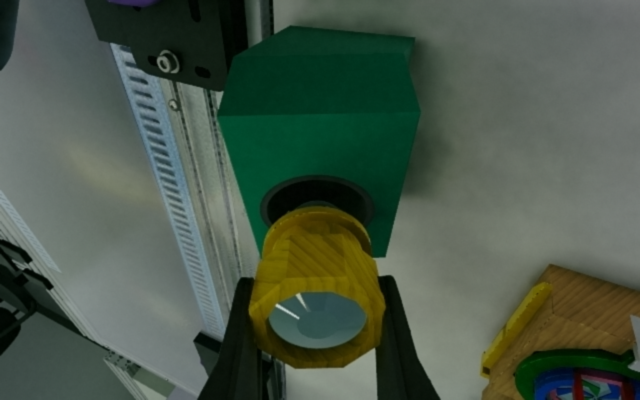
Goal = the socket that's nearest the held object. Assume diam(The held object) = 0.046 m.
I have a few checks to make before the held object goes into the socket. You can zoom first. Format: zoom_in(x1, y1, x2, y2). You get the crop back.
zoom_in(150, 90, 460, 400)
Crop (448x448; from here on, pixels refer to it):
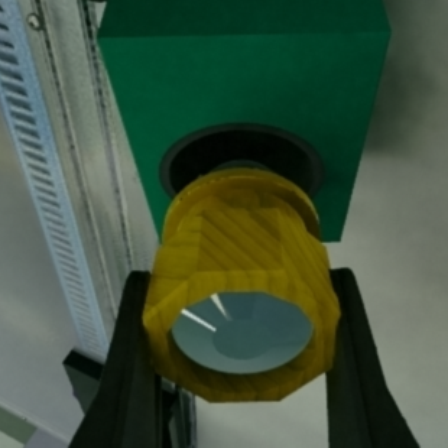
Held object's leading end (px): [241, 192]
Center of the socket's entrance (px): [241, 178]
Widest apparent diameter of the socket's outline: 146 px
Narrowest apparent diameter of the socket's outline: 87 px
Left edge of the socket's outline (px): [168, 178]
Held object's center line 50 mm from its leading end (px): [242, 306]
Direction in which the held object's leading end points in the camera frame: [-0.01, -0.51, 0.86]
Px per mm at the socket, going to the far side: 1.8
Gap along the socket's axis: 6 mm
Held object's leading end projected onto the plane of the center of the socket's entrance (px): [241, 178]
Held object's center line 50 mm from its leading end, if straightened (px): [241, 343]
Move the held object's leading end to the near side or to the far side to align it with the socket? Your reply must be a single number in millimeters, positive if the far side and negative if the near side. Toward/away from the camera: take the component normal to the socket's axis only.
0
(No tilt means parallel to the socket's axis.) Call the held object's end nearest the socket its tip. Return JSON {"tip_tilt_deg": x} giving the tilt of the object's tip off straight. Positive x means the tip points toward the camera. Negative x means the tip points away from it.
{"tip_tilt_deg": -21}
